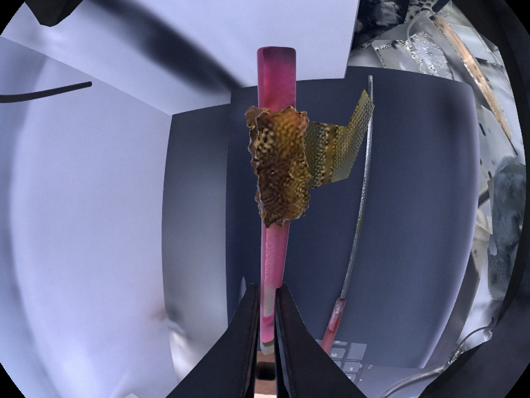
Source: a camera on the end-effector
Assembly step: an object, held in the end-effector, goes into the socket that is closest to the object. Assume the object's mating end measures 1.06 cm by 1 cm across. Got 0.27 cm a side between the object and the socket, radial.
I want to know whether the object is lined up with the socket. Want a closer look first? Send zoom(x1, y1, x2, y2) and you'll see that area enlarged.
zoom(210, 298, 310, 398)
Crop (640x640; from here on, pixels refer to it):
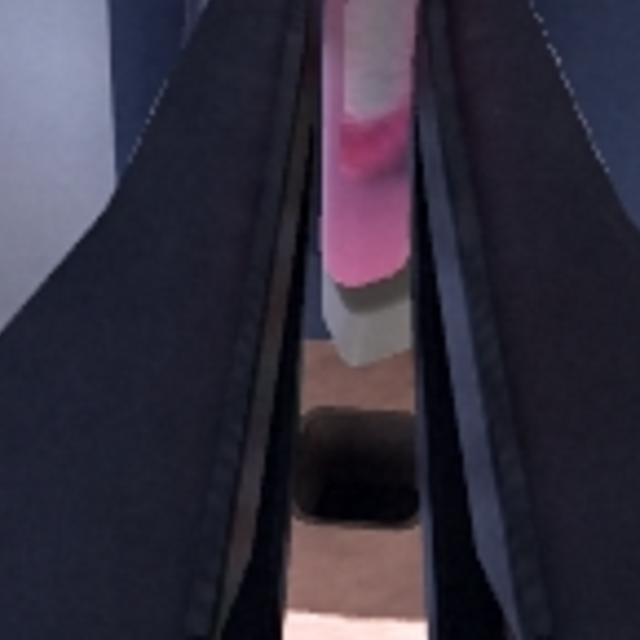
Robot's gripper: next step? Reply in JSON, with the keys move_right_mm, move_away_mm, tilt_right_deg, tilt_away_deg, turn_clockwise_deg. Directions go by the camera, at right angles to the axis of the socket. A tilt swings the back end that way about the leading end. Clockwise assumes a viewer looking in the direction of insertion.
{"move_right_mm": -3.3, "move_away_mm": -14.4, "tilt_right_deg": -3, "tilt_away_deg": 5, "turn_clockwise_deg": 27}
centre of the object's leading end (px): [371, 324]
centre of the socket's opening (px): [359, 467]
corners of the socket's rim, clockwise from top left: [302, 410], [427, 419], [418, 525], [288, 515]
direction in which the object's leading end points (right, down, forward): [-0.02, 0.84, 0.54]
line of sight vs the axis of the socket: 16 deg
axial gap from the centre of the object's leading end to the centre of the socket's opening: 17 mm
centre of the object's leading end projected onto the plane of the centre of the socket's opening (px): [374, 368]
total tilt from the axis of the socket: 6 deg
